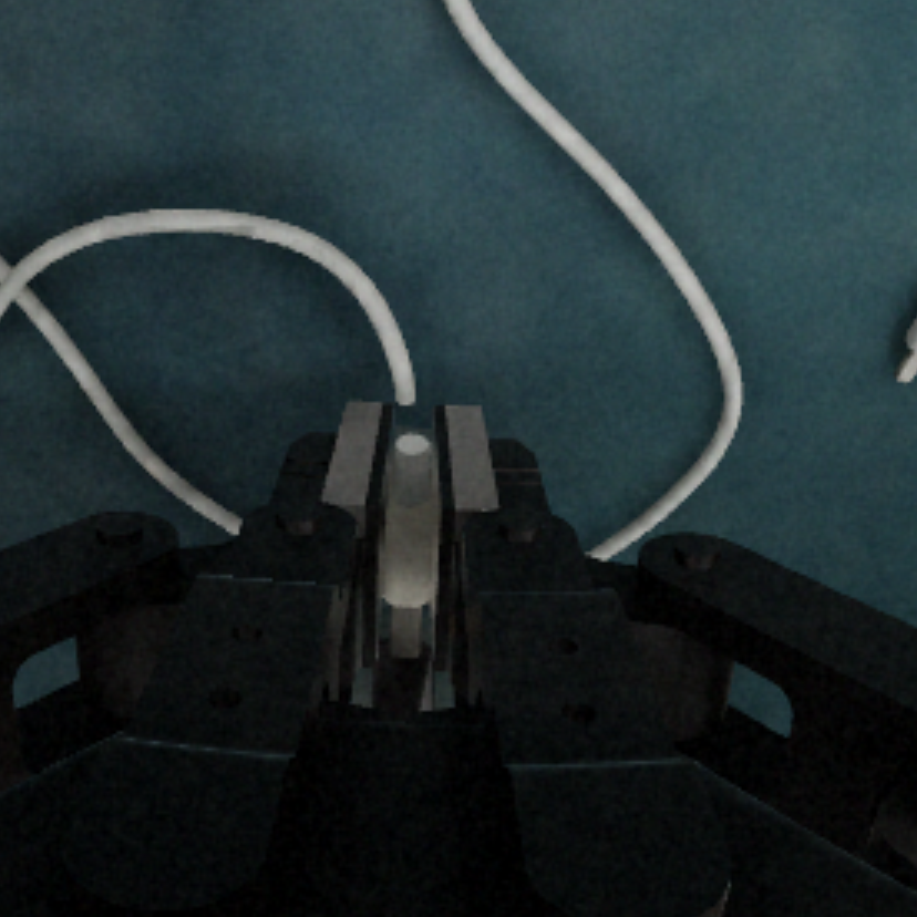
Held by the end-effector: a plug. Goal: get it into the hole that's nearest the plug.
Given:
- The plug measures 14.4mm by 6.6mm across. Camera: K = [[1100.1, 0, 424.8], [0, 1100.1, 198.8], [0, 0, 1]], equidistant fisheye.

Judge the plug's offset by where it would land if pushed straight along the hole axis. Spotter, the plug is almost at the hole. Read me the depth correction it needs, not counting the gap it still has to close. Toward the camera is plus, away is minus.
+9.5 mm

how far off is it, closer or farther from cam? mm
farther, 9.5 mm

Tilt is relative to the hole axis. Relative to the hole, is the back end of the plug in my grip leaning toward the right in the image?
No

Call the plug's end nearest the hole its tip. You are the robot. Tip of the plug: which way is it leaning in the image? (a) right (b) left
a
